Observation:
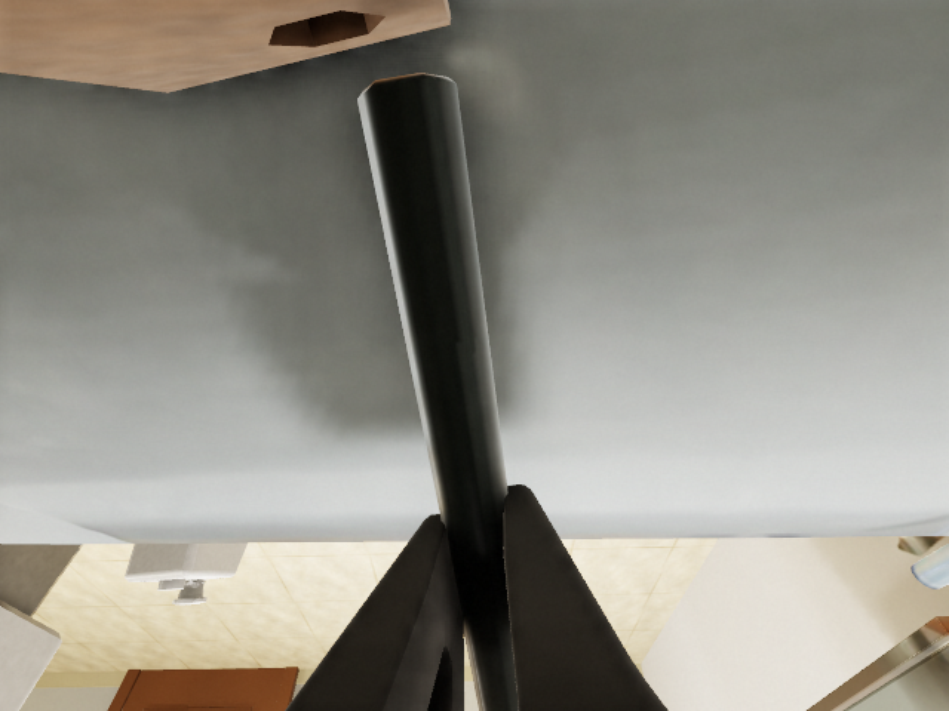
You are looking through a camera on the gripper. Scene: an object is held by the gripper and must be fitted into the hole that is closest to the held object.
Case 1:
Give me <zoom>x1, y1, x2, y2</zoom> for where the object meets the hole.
<zoom>80, 0, 560, 480</zoom>
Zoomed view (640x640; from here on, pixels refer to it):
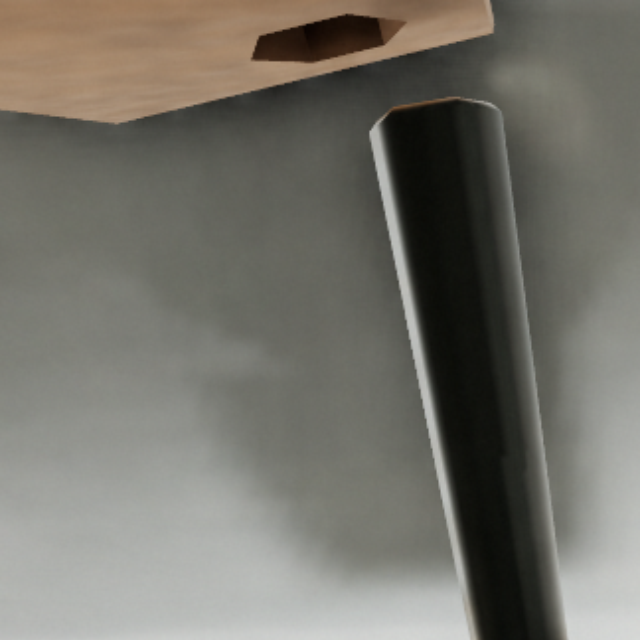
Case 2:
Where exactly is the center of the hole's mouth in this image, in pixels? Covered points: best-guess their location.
(328, 41)
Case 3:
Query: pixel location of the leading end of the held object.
(433, 111)
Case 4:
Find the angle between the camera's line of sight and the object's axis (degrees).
80
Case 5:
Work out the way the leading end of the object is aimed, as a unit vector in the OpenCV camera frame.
[-0.13, -0.92, -0.37]
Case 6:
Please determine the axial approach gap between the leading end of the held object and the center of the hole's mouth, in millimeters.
5.7
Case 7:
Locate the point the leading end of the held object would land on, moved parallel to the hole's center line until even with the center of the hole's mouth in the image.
(409, 7)
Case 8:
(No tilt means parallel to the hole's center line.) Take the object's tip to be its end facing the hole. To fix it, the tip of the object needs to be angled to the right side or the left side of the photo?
It needs to be angled to the left side.
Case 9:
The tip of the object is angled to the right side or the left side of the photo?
It is angled to the right side.
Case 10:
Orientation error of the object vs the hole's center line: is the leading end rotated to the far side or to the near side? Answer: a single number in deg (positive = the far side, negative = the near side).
4
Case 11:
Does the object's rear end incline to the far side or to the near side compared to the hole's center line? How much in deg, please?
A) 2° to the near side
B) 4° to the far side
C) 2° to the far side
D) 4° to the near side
D
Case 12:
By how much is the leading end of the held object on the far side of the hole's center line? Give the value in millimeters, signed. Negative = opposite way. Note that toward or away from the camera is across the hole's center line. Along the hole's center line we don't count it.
-4.2
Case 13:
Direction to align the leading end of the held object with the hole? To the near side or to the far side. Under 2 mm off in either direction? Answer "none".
Far side
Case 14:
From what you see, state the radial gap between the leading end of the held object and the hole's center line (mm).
7.1
